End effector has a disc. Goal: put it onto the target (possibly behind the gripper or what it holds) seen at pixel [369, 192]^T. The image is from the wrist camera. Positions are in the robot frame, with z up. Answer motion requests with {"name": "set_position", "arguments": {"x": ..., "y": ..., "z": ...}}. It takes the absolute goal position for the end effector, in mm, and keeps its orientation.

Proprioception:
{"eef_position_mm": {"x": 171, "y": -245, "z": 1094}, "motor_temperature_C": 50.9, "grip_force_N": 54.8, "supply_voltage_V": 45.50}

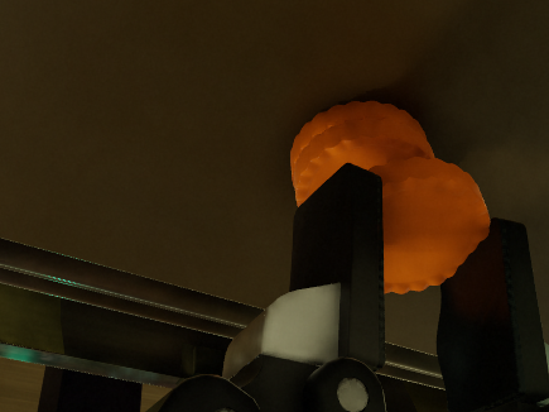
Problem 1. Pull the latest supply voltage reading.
45.50 V
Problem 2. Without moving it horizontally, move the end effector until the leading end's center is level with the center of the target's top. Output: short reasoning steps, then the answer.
Now at {"x": 171, "y": -245, "z": 1094}
Move by {"x": 0, "y": 0, "z": -15}
x: 171 + 0 = 171
y: -245 + 0 = -245
z: 1094 - 15 = 1079
So: {"name": "set_position", "arguments": {"x": 171, "y": -245, "z": 1079}}
